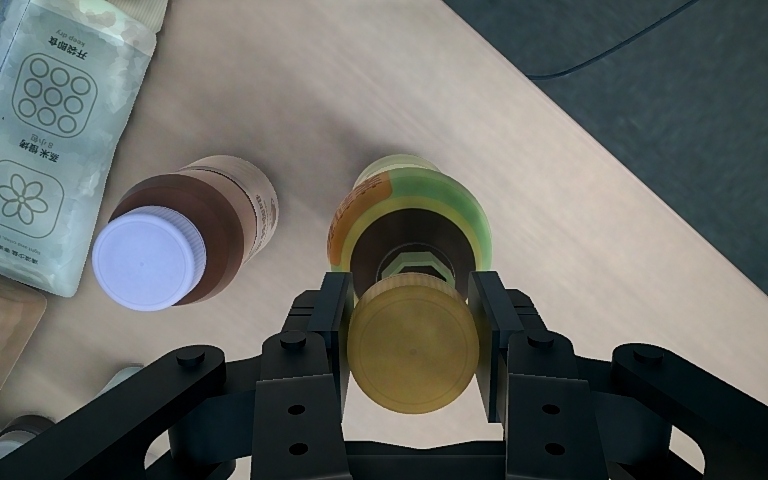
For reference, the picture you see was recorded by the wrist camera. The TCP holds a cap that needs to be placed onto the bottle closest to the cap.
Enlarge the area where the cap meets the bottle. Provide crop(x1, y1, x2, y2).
crop(290, 160, 560, 430)
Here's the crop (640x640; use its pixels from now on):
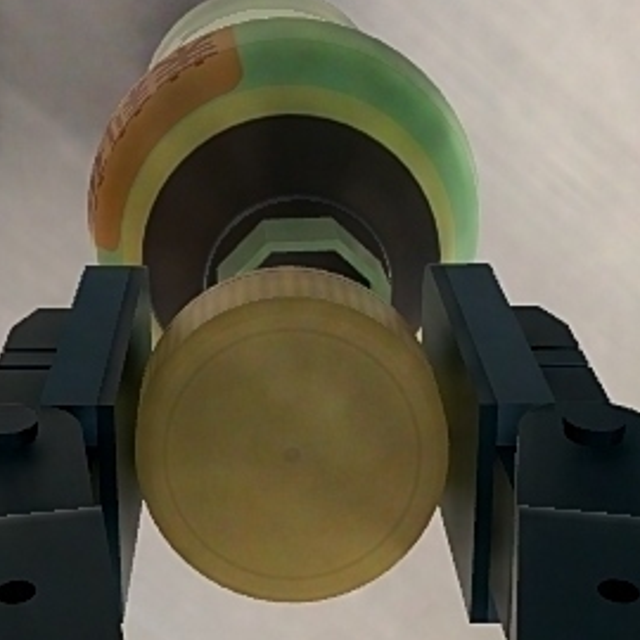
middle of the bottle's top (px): [304, 323]
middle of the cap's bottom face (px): [288, 411]
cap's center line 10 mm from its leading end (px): [290, 436]
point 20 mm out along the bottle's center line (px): [314, 372]
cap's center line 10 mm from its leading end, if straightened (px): [293, 449]
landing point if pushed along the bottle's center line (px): [268, 275]

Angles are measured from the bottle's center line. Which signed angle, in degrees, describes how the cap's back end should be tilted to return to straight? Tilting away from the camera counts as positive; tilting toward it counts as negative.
+8°

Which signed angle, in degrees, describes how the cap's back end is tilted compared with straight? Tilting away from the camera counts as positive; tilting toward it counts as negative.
-8°

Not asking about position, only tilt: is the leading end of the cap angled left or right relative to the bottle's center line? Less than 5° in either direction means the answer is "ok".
ok

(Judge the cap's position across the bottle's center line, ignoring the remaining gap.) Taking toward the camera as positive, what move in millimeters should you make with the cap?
-8.0 mm

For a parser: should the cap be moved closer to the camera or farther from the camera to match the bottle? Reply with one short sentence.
It should be moved farther from the camera.
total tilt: 8°
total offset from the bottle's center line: 8.9 mm
